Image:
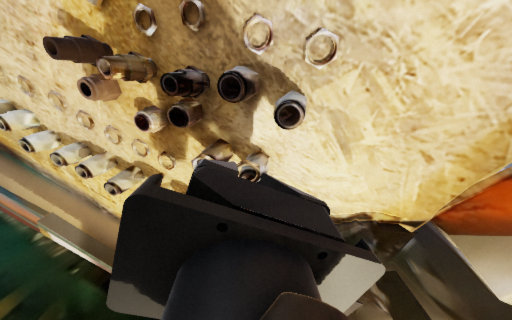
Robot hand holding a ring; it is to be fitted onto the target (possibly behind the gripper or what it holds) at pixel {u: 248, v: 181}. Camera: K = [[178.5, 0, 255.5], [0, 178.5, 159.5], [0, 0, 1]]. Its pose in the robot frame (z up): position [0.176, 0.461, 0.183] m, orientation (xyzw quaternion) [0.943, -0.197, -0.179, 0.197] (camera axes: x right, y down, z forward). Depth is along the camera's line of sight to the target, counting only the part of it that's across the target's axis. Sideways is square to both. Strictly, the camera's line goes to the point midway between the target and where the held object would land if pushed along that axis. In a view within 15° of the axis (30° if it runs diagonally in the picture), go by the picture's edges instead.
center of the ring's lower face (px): [246, 172]
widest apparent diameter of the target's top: 22 px
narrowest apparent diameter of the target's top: 17 px
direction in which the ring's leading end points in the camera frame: [-0.01, -0.47, 0.88]
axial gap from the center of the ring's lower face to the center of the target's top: 4 mm
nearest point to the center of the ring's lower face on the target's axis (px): [247, 183]
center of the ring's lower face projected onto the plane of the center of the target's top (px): [247, 170]
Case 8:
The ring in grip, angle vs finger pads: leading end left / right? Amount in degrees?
Unclear from this view: somewhere between 14.0 degrees left and 41.0 degrees right. A closer look or another angle would help.
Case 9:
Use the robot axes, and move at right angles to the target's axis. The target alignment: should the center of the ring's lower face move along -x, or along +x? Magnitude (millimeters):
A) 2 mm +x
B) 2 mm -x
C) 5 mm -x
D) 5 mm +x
C
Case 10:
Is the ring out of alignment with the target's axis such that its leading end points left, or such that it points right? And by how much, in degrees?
14.6 degrees left
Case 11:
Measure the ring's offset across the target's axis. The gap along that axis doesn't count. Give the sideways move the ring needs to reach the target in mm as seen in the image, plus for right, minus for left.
+6 mm
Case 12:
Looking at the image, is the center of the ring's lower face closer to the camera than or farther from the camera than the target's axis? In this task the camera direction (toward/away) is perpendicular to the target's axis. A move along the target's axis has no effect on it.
closer
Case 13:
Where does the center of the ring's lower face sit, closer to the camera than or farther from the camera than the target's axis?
closer
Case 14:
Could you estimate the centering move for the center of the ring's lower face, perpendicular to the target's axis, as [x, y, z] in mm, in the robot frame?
[-5.0, -11.1, 0.0]
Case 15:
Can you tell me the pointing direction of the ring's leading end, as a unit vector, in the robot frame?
[-0.24, 0.14, -0.96]
